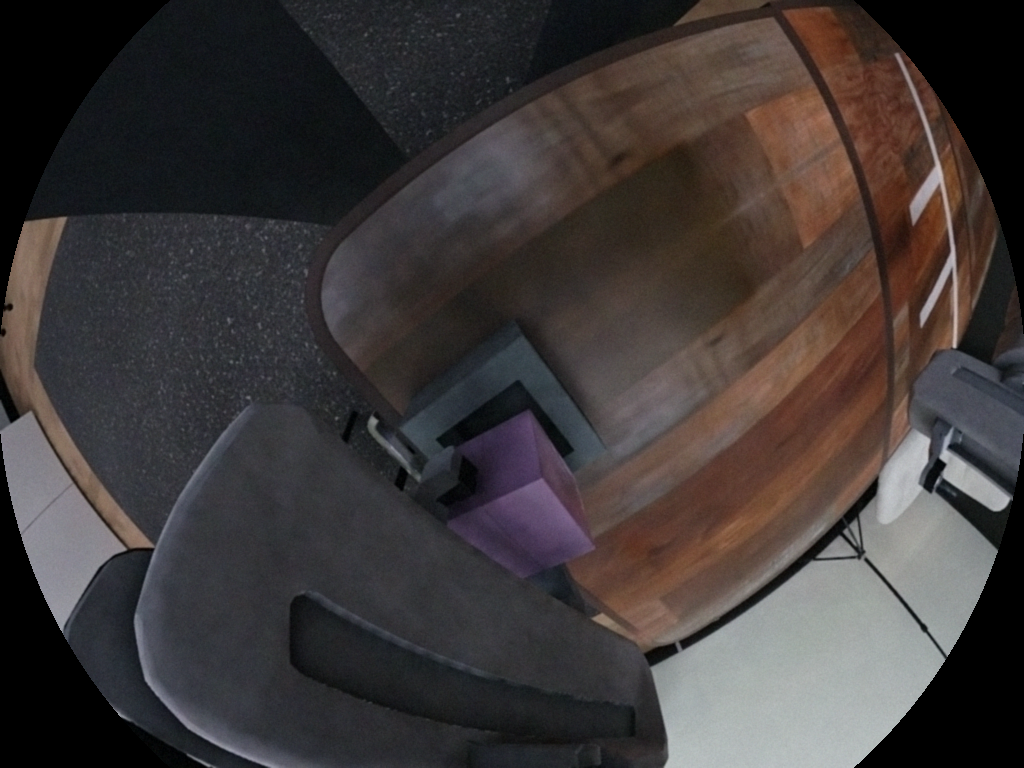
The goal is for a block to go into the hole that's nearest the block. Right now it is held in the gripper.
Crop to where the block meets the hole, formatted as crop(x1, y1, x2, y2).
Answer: crop(360, 350, 640, 630)
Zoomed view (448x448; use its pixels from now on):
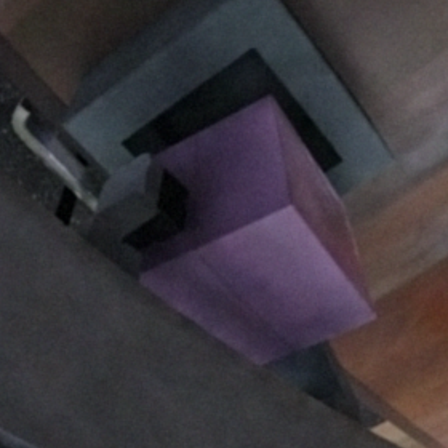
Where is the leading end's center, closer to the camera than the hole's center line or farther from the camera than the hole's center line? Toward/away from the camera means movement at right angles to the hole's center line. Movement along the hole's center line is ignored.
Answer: Farther
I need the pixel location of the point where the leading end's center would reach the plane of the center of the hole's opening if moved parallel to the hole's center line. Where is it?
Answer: (238, 179)
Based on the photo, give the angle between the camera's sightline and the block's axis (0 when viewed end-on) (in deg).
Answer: 38°
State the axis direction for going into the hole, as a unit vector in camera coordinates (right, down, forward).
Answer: [-0.10, -0.36, 0.93]
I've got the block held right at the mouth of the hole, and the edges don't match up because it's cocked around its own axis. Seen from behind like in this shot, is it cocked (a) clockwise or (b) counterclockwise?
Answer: a
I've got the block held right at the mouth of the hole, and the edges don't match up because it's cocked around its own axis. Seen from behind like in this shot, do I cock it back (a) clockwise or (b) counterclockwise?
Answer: b
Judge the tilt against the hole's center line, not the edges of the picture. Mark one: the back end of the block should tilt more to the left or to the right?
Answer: right
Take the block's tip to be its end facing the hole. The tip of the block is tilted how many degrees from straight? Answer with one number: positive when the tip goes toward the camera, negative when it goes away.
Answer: +3°
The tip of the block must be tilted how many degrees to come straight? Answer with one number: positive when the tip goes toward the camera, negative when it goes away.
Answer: -3°
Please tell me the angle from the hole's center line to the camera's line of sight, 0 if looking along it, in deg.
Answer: 31°
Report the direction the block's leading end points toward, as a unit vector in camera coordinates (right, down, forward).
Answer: [-0.05, -0.42, 0.91]
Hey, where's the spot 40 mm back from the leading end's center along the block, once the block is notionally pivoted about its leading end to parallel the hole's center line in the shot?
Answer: (254, 273)
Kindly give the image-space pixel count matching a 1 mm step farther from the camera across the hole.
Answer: 2.7
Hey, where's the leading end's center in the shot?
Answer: (240, 187)
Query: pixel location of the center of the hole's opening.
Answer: (235, 153)
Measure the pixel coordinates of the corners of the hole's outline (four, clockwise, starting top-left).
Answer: (120, 142), (253, 46), (343, 160), (219, 241)
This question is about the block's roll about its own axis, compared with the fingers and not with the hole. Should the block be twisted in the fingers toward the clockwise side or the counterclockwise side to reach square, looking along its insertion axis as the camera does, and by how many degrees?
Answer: the counterclockwise side, 8 degrees
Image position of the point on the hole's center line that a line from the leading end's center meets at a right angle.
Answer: (236, 161)
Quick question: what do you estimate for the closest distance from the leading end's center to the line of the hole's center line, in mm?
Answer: 9.9 mm
